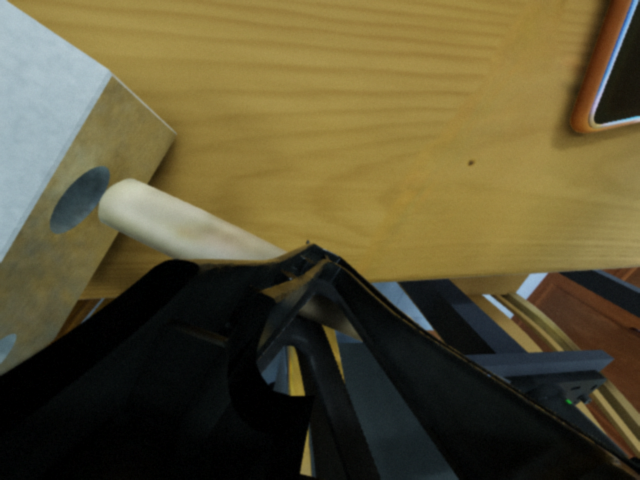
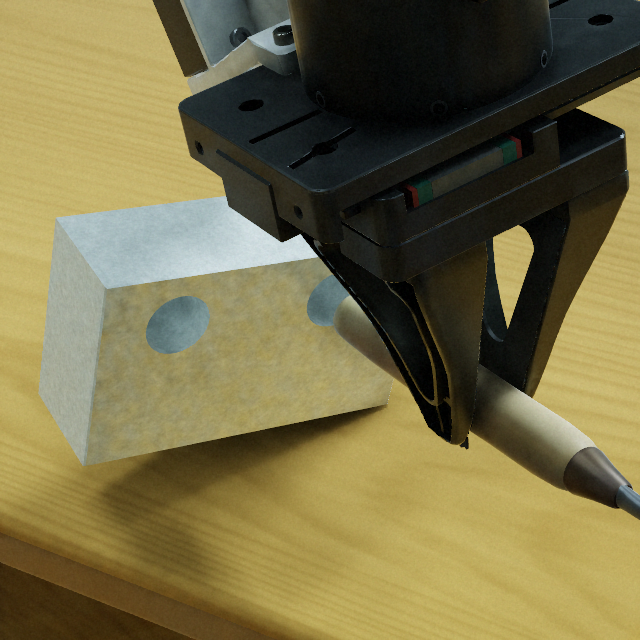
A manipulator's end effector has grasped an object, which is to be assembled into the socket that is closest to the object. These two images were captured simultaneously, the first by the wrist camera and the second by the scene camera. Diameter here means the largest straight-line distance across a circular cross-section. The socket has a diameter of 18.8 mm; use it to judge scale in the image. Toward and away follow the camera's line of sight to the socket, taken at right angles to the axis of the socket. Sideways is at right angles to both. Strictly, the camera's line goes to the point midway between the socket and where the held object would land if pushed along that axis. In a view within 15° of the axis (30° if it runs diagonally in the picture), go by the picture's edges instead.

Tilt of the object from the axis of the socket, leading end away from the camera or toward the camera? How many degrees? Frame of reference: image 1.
Away, 12°
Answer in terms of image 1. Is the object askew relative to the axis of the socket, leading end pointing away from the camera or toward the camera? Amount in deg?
Away, 12°
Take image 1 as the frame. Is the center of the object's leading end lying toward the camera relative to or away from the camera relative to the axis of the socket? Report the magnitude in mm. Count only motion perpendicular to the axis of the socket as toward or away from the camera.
Away, 2 mm
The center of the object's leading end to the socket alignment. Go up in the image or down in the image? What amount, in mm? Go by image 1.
Down, 3 mm
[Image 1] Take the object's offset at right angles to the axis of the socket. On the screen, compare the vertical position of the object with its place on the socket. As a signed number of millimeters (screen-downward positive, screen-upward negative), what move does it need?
+3 mm
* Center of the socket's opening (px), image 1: [83, 199]
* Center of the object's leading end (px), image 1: [112, 197]
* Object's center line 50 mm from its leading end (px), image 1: [284, 279]
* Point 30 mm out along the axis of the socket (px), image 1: [205, 254]
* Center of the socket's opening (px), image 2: [336, 298]
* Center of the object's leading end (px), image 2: [349, 313]
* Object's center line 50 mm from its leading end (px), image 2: [455, 384]
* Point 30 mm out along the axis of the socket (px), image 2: [389, 360]
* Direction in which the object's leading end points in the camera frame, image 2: [-0.54, -0.38, 0.75]
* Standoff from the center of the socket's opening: 4 mm
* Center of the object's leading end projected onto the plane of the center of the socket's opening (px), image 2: [342, 305]
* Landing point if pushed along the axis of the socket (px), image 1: [95, 189]
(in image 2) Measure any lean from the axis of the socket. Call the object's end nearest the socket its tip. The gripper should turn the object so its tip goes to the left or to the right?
So the tip goes to the right.
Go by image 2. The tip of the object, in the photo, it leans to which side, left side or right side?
left
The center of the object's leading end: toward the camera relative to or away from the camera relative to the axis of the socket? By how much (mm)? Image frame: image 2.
Away, 4 mm
